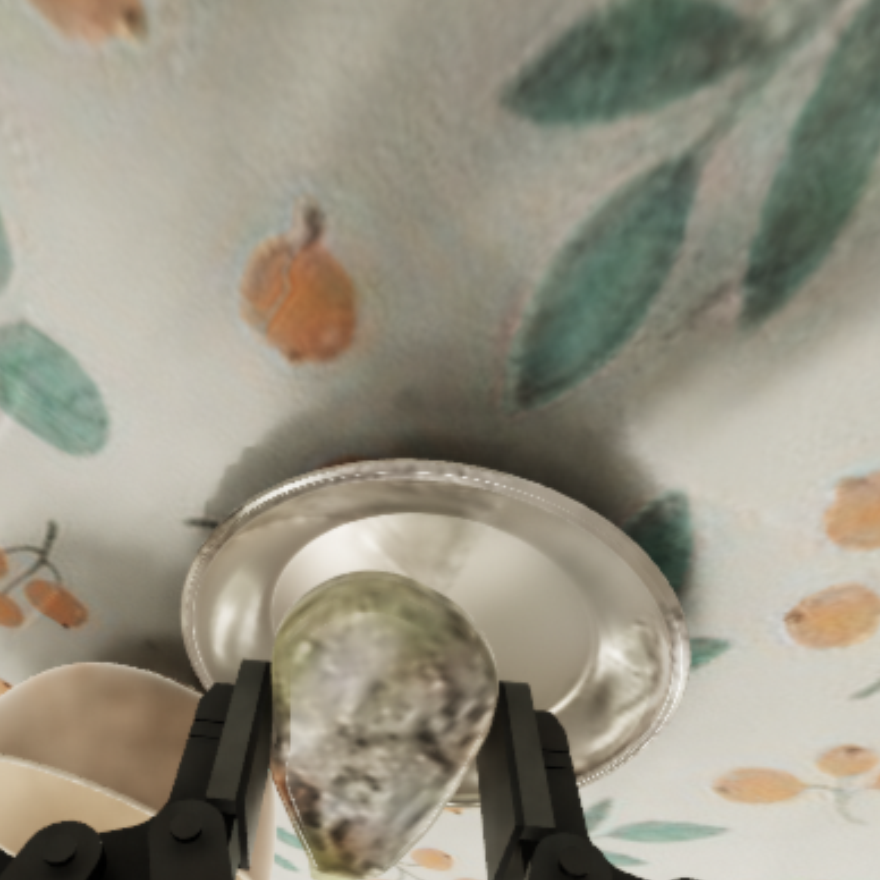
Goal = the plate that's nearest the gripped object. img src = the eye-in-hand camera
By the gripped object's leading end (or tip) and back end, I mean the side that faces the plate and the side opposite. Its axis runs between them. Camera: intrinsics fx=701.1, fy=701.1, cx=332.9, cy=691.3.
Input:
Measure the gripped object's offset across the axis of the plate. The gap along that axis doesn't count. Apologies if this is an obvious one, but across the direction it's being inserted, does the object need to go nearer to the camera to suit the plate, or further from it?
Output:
further
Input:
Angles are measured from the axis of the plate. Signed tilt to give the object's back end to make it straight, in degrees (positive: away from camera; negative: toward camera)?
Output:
+14°
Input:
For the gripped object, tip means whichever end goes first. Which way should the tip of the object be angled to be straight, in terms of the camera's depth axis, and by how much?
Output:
Toward the camera, 14°
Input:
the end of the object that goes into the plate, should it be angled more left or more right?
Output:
right
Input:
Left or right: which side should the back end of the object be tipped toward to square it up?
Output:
Left
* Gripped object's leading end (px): (375, 733)
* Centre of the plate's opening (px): (416, 680)
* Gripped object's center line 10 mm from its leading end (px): (375, 764)
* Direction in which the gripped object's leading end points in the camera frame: [0.06, -0.61, 0.79]
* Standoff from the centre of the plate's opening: 41.5 mm
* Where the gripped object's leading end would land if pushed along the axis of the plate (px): (403, 604)
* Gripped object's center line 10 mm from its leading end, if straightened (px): (367, 770)
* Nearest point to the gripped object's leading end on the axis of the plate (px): (394, 804)
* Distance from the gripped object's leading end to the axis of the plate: 30.0 mm
